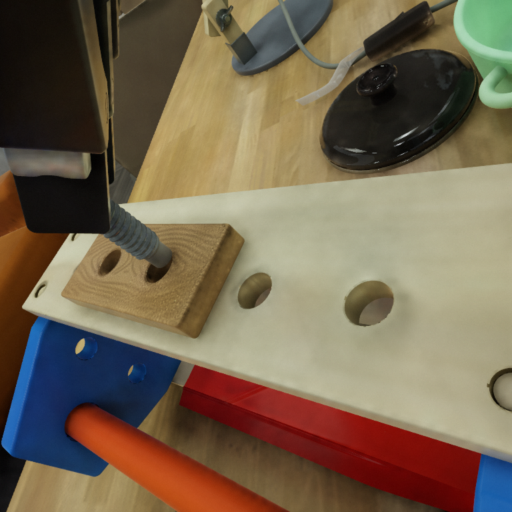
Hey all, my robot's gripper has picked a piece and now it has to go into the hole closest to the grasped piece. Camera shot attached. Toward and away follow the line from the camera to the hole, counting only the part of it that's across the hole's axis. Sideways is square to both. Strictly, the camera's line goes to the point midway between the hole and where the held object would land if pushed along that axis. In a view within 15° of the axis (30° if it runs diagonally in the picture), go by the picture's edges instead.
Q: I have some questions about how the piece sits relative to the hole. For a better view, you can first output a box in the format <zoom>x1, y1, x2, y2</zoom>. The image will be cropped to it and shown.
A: <zoom>100, 200, 210, 310</zoom>
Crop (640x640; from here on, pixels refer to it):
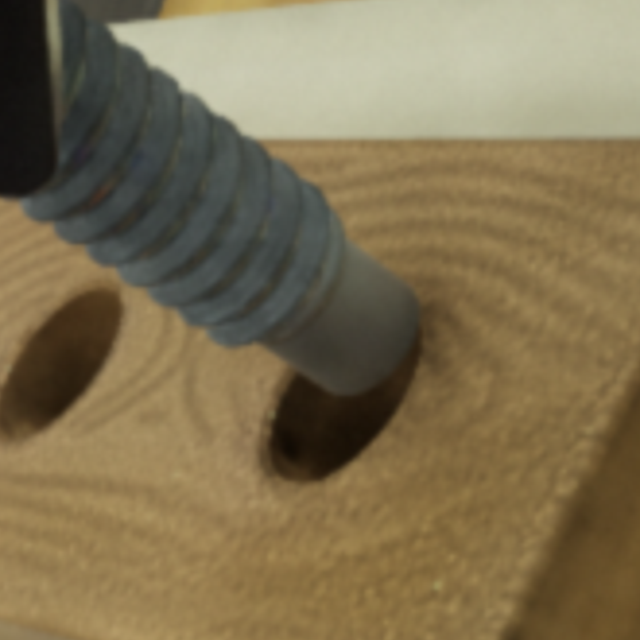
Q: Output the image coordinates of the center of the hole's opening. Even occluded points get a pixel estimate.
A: [339, 390]
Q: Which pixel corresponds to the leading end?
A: [374, 341]
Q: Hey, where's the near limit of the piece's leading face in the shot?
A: [406, 364]
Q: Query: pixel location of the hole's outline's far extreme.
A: [298, 358]
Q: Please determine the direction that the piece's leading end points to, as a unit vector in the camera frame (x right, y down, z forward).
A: [0.53, 0.49, 0.69]
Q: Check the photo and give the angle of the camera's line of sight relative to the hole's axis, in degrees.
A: 59.4 degrees
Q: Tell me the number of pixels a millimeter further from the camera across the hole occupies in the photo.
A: 8.1
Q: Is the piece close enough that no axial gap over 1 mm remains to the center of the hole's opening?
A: yes
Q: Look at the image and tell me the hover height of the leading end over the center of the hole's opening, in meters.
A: 0.0007 m
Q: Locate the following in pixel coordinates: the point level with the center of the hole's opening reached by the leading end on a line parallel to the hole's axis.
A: [382, 347]
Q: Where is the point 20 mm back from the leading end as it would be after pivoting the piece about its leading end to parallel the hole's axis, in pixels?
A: [137, 161]
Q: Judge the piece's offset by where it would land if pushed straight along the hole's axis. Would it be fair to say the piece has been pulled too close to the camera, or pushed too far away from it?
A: pulled
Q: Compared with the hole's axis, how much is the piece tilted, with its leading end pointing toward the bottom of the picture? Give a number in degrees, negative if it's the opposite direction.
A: -1.5
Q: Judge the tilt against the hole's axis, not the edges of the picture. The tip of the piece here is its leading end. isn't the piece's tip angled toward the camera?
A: no
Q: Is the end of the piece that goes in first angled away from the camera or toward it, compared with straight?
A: away
